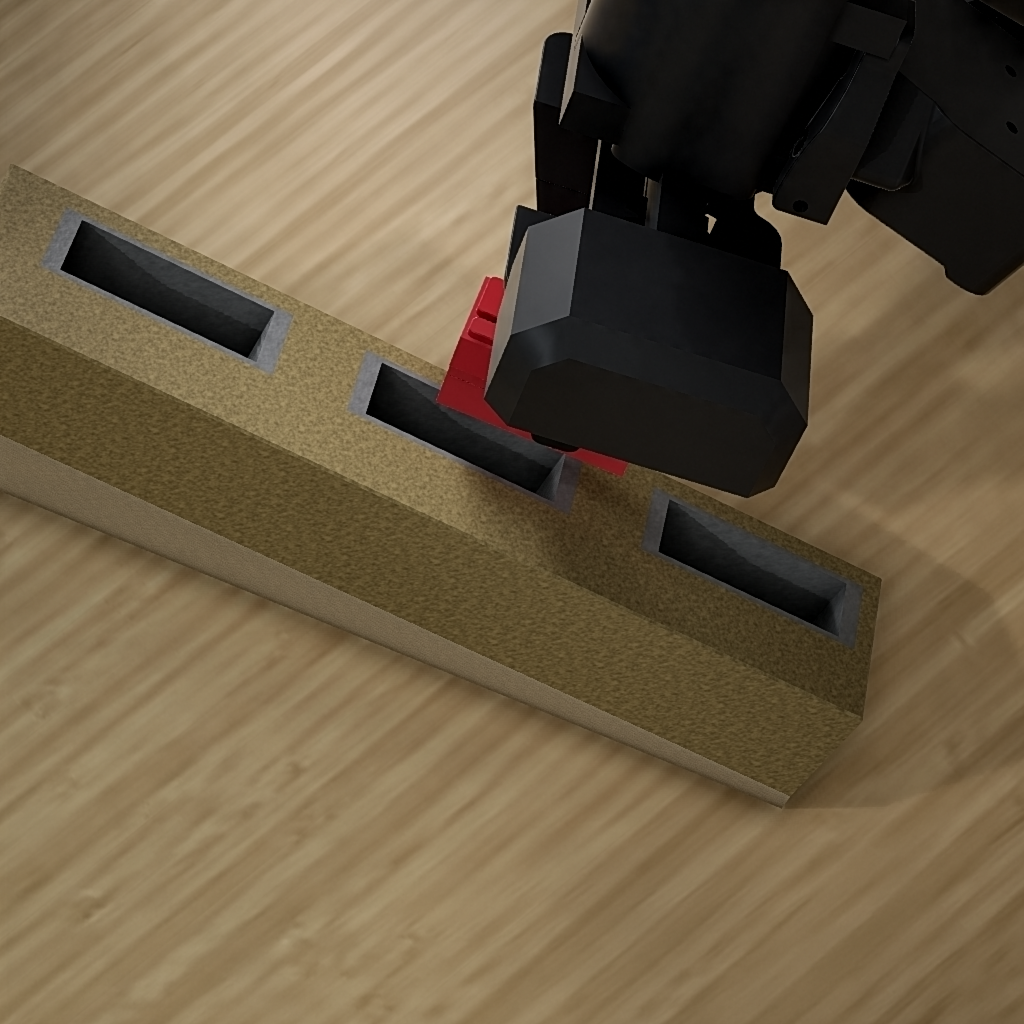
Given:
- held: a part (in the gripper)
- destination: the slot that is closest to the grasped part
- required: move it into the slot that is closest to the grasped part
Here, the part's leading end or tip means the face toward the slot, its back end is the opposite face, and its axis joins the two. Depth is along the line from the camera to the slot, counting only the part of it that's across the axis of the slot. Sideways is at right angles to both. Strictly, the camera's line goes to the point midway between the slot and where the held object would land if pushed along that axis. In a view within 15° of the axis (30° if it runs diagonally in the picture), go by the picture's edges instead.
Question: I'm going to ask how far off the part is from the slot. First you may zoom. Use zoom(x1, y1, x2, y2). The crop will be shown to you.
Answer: zoom(150, 200, 750, 800)
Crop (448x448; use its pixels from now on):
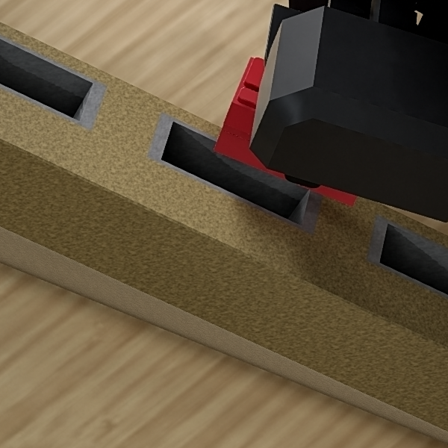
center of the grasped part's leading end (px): [288, 163]
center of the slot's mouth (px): [237, 173]
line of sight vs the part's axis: 48 degrees
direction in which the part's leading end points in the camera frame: [-0.29, 0.67, 0.69]
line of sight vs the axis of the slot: 46 degrees
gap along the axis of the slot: 7 mm
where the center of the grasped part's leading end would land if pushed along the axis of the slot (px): [279, 175]
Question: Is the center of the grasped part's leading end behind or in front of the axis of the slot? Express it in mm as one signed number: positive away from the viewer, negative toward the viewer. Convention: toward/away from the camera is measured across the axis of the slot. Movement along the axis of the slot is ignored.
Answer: 11
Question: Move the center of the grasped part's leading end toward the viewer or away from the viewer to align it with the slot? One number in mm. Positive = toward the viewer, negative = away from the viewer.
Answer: 11
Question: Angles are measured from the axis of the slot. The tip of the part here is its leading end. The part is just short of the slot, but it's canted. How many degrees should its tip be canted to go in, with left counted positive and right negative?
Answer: +9°
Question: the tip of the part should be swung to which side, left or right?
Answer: left
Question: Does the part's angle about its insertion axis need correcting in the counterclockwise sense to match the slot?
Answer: Yes.
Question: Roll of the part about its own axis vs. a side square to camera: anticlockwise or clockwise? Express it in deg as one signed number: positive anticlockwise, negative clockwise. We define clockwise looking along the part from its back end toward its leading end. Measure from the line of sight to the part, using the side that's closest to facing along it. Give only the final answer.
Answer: 2
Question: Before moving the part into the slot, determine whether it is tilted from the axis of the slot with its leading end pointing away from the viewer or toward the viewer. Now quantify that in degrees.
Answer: 1 degree toward
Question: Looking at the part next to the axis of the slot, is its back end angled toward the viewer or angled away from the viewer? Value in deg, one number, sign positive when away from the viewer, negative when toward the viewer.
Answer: 1
